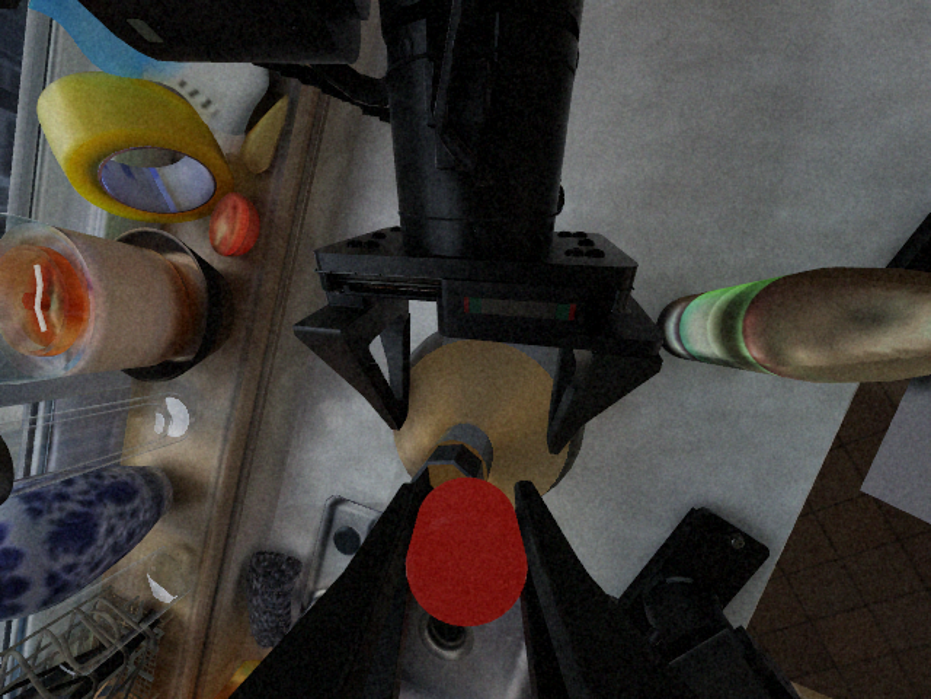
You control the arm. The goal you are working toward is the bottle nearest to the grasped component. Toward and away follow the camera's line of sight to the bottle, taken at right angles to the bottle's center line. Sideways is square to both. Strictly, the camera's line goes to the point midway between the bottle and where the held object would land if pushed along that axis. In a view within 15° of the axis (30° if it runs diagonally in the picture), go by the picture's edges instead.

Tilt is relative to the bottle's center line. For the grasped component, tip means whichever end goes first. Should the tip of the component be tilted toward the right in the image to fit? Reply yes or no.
yes
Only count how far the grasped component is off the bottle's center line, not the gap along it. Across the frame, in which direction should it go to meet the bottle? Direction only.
left
